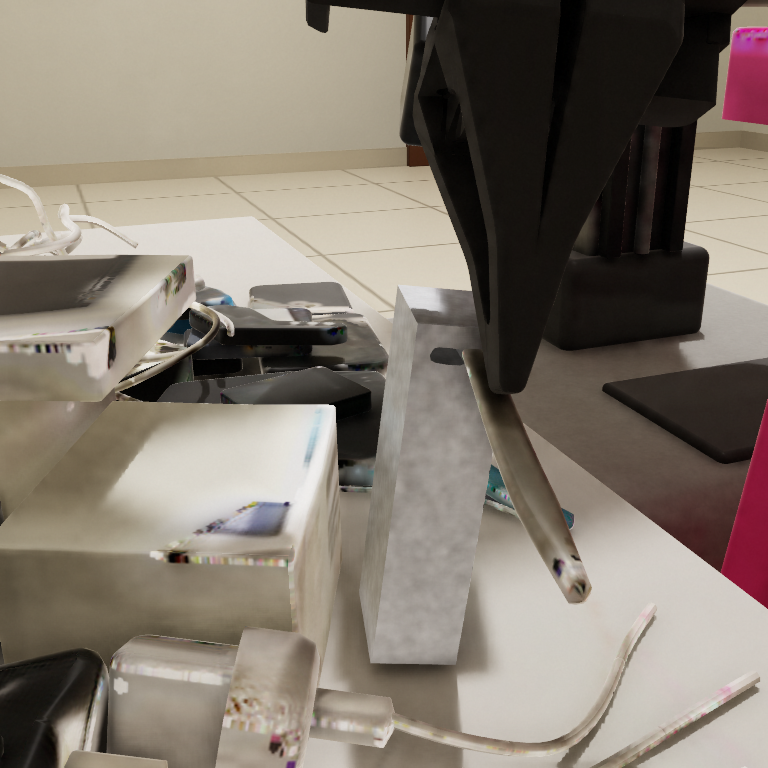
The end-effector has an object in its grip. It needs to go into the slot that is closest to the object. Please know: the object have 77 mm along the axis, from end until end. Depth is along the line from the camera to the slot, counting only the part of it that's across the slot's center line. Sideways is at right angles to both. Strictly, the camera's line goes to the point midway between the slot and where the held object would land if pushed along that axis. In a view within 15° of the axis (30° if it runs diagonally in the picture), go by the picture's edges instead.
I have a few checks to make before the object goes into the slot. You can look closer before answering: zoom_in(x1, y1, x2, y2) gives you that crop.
zoom_in(390, 320, 530, 460)
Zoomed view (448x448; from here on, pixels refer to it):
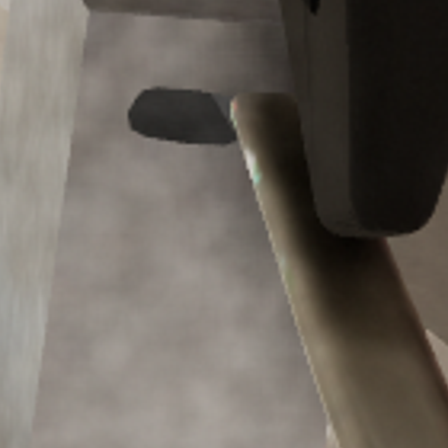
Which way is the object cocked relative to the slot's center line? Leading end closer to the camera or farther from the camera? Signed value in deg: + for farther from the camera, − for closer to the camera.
-14
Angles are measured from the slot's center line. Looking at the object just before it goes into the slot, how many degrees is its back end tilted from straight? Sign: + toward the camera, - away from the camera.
-14°
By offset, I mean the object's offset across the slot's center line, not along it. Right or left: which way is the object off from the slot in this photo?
It's off to the right.
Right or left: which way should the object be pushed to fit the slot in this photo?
It should be pushed to the left.
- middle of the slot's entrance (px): (188, 116)
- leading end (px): (277, 101)
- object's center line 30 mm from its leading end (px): (381, 352)
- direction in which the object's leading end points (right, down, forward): [-0.15, -0.59, 0.80]
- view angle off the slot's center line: 22°
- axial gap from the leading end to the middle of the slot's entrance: 2.2 mm
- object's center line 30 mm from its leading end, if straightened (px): (375, 252)
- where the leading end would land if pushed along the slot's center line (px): (271, 92)
